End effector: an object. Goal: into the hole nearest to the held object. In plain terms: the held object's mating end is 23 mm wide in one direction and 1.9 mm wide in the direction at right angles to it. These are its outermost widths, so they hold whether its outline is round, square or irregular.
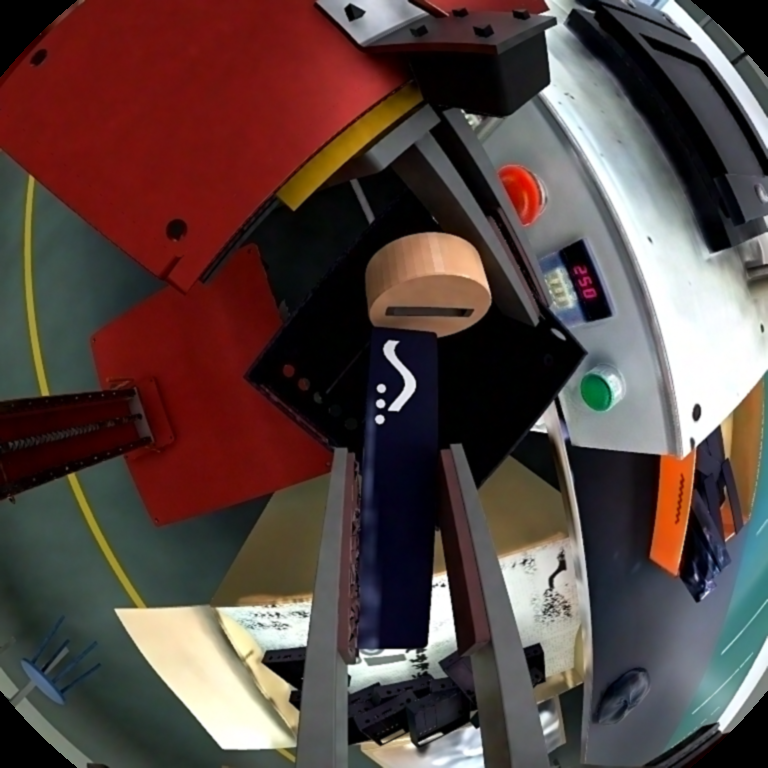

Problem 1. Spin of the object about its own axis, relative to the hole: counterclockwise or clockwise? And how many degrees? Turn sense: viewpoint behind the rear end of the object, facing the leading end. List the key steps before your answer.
Across its leading end, its midline runs from (371, 326) to (436, 332)
Matched to the hole, that would run from (371, 326) to (436, 333)
So it's rolled about 2° counterclockwise
Final answer: 2° counterclockwise
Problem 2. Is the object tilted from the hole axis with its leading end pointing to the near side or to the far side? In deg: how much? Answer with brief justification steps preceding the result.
If it were straight, the object would be seen about 62° from end-on
It's seen about 63° from end-on
Its rear end leans 63 - 62 = 1° to the far side, so its leading end points to the near side
Final answer: 1° to the near side
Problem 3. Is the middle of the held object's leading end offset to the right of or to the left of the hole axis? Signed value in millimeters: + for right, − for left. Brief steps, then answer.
Leading end at (404, 329), hole at (430, 311)
Gap along the axis ≈ 5.0 mm
Pushed straight in, it lands at (402, 317)
Its miss has a component of 28.7 px left
Scale that way ≈ 2.86 px/mm
Offset = 28.7 / 2.86 = 10.0 mm
Final answer: -10.0
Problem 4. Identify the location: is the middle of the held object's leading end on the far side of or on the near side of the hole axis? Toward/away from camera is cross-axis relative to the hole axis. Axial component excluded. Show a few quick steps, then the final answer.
Leading end at (404, 329), hole at (430, 311)
Gap along the axis ≈ 5.0 mm
Pushed straight in, it lands at (402, 317)
Its miss has a component of 1.5 px to the far side
Scale that way ≈ 1.44 px/mm
Offset = 1.5 / 1.44 = 1.0 mm
Final answer: Far side
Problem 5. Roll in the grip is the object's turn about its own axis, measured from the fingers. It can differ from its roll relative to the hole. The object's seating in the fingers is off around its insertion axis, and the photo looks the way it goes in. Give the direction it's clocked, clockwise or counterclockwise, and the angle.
clockwise, 5°
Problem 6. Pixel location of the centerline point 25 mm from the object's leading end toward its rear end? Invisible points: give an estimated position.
(402, 399)
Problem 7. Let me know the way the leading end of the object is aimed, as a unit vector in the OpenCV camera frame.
[0.04, -0.95, 0.31]
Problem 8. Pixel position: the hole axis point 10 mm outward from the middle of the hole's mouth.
(435, 337)
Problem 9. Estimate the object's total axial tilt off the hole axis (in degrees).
7
